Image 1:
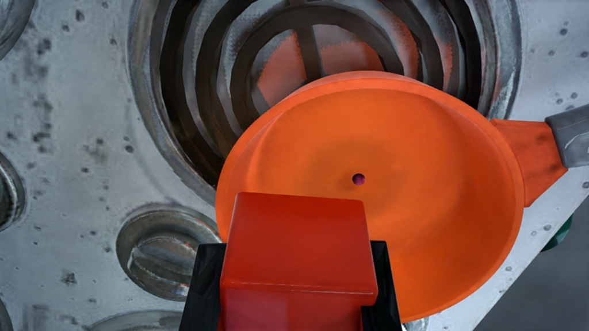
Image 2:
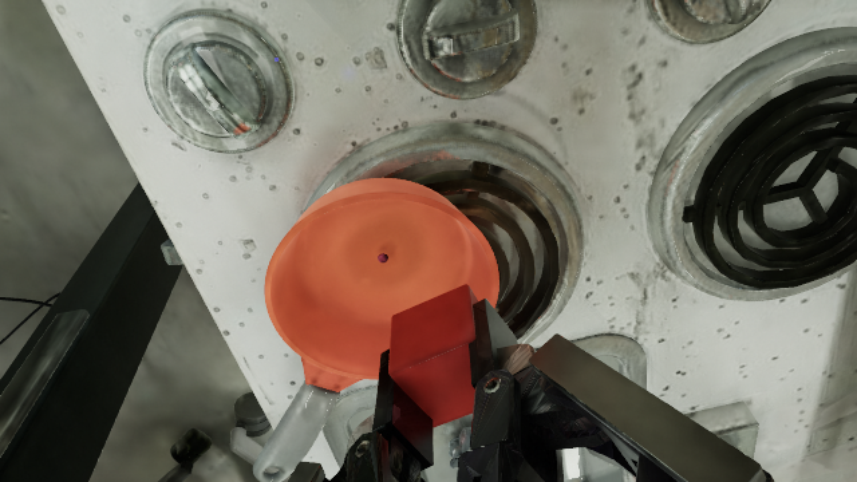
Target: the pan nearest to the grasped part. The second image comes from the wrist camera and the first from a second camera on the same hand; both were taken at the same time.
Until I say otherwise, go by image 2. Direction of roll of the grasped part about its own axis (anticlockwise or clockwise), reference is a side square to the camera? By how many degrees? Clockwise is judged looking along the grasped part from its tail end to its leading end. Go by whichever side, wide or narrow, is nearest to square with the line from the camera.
Anticlockwise, 23°
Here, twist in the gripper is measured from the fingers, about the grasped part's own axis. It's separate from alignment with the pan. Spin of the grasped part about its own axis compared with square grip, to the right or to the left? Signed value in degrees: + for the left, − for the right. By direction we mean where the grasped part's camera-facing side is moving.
-7
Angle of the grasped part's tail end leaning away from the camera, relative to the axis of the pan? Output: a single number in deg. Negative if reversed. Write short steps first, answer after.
Leading end at (447, 327)
20 mm back along its center line: (450, 367)
If it were straight, that would be at (455, 367)
The difference has a component of 0.9 px nearer to the camera
At about 2.2 px/mm, that's 0.9 / 2.2 = 0.4 mm
Its tail end leans asin(0.4 / 20) = 1° that way, so its leading end points further from the camera
So: -1
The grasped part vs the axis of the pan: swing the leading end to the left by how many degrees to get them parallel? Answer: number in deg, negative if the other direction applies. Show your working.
Leading end at (447, 327)
20 mm back along its center line: (450, 367)
If it were straight, that would be at (455, 367)
The difference has a component of 5.2 px to the left
At about 3.05 px/mm, that's 5.2 / 3.05 = 1.7 mm
Its tail end leans asin(1.7 / 20) = 5° that way, so its leading end points to the right
So: +5
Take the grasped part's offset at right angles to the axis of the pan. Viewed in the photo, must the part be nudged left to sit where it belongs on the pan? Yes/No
Yes
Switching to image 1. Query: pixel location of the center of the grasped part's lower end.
(295, 239)
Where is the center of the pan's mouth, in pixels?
(365, 221)
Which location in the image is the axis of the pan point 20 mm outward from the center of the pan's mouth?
(368, 267)
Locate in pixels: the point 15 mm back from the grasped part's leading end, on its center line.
(294, 285)
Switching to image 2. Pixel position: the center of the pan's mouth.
(384, 296)
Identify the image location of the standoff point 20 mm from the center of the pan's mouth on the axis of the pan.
(386, 330)
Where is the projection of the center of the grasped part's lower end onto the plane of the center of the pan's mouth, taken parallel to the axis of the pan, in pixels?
(439, 289)
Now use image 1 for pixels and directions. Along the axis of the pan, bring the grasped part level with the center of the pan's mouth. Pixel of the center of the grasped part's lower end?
(302, 190)
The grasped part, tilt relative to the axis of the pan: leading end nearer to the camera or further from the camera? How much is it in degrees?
Nearer, 3°
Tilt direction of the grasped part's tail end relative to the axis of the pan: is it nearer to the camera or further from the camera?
Further
